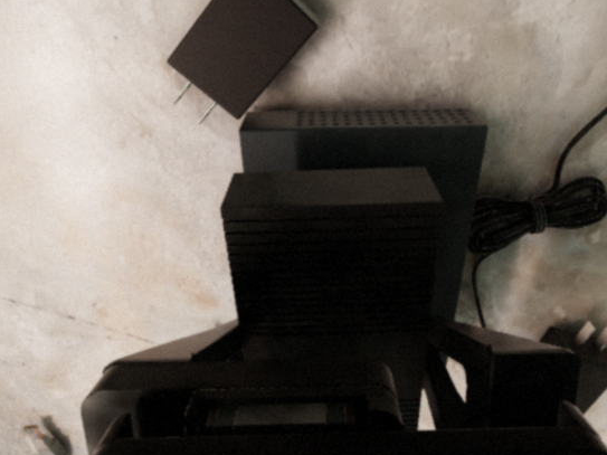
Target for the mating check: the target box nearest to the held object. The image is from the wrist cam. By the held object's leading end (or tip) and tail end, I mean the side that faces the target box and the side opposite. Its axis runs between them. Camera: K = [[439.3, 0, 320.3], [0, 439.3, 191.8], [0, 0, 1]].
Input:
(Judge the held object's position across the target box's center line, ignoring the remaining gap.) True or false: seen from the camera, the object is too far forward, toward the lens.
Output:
True
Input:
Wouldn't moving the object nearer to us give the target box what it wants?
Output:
No
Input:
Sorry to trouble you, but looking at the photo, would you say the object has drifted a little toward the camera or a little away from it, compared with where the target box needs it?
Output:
toward
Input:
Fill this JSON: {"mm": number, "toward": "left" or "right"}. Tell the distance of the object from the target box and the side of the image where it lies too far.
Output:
{"mm": 12.8, "toward": "left"}
